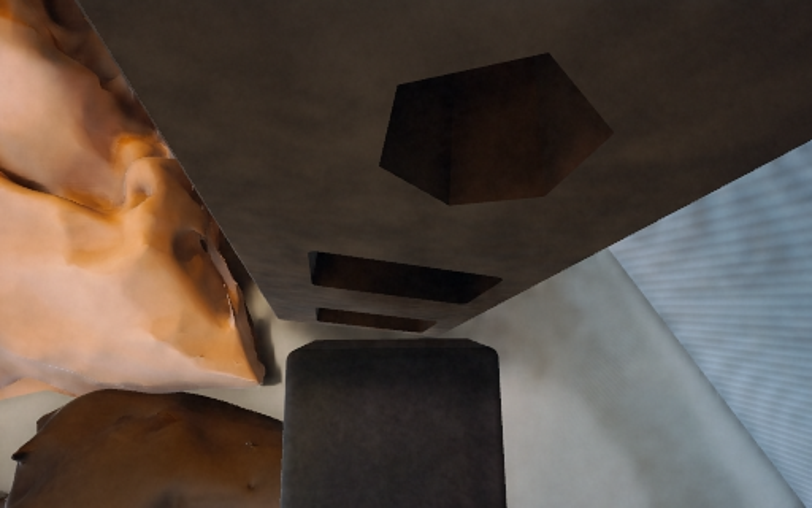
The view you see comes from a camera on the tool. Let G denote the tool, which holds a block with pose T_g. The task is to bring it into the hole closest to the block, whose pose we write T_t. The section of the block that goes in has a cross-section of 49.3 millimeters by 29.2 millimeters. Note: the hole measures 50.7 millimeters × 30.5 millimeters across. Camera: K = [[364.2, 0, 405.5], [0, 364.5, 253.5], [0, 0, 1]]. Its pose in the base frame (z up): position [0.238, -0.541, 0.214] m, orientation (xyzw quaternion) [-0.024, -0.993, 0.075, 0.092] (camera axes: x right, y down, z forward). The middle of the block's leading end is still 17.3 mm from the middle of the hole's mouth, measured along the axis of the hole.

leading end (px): (393, 342)
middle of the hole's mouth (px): (399, 282)
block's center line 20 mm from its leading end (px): (393, 422)
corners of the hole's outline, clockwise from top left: (307, 249), (506, 278), (465, 304), (311, 285)
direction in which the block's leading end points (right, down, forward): [-0.01, -0.99, 0.15]
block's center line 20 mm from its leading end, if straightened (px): (385, 425)
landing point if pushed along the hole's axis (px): (398, 280)

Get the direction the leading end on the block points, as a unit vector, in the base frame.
[-0.05, -1.00, 0.00]

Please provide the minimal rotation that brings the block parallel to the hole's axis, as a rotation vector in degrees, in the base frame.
[12, -1, -7]

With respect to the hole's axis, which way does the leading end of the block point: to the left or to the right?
left

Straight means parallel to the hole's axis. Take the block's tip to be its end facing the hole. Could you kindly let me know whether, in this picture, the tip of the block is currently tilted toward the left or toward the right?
The tip is tilted toward the left.

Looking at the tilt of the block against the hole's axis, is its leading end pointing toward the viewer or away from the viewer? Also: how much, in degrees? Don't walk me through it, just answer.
13 deg toward

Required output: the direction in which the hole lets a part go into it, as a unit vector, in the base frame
[-0.17, -0.96, -0.21]

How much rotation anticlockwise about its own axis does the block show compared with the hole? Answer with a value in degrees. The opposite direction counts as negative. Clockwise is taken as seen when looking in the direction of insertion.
8

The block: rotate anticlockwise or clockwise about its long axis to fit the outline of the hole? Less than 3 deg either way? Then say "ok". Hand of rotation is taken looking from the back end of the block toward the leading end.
clockwise

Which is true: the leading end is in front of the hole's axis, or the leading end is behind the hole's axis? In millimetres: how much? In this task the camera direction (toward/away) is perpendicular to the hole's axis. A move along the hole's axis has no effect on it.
1.5 mm in front

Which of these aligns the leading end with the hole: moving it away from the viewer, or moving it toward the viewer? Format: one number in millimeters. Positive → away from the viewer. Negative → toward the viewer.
1.5

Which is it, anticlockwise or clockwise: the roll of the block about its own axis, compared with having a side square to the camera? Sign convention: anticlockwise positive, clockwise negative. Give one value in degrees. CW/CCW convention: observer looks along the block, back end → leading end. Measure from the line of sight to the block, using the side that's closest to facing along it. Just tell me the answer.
-1
